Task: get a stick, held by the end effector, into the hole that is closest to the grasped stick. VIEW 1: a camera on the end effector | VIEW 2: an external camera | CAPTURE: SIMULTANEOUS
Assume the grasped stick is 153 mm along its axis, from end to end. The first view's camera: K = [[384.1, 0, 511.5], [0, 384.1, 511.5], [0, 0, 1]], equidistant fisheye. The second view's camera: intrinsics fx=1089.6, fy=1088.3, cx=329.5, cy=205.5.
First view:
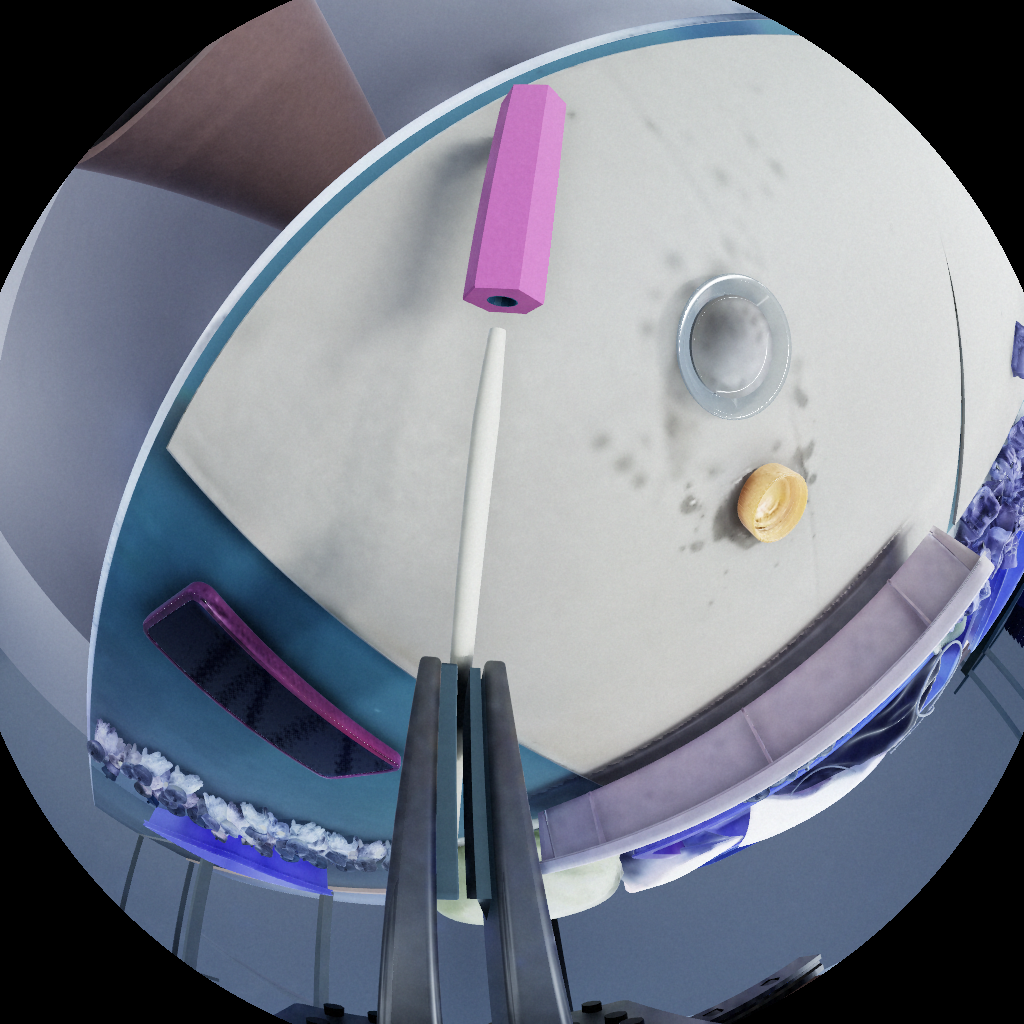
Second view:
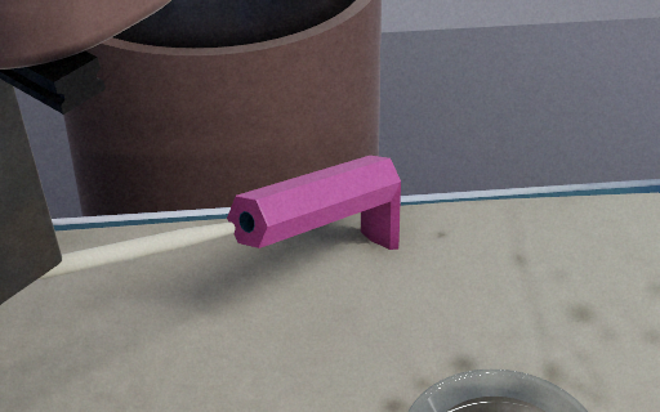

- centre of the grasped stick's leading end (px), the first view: [497, 328]
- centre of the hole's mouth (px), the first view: [502, 301]
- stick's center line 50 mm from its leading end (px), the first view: [467, 586]
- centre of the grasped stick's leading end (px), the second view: [231, 227]
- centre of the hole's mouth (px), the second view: [246, 222]
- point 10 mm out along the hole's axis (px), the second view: [220, 230]
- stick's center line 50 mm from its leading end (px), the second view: [83, 260]
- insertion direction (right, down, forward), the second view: [0.64, -0.22, 0.73]
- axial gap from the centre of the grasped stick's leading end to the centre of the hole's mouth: 5.6 mm
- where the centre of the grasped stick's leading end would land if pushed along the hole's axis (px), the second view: [246, 223]
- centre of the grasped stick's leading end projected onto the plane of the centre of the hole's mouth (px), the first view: [501, 302]
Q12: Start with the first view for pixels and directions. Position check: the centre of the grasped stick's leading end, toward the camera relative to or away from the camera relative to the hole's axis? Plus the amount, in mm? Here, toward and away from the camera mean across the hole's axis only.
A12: away, 0.4 mm
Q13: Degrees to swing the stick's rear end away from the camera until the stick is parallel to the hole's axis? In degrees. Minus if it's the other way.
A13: 5
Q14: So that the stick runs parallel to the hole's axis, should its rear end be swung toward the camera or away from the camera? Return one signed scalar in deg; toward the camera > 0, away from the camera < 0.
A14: -5
